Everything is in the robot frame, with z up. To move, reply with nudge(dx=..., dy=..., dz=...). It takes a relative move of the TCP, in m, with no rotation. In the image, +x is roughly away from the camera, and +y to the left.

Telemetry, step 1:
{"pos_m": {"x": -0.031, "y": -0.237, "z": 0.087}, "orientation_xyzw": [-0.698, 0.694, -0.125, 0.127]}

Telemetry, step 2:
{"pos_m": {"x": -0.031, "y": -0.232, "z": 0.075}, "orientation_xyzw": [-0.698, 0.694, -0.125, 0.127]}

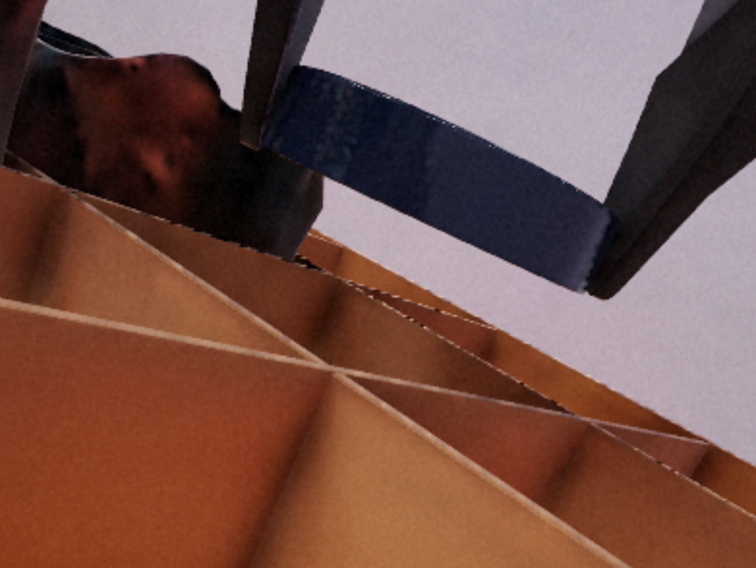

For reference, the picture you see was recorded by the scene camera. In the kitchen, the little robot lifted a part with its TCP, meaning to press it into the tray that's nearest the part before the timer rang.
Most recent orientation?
[-0.698, 0.694, -0.125, 0.127]
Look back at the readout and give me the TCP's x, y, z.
{"x": -0.031, "y": -0.232, "z": 0.075}
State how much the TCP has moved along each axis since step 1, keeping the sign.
{"x": 0.000, "y": 0.005, "z": -0.012}
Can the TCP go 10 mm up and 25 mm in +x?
nudge(dx=0.025, dy=0.000, dz=0.010)
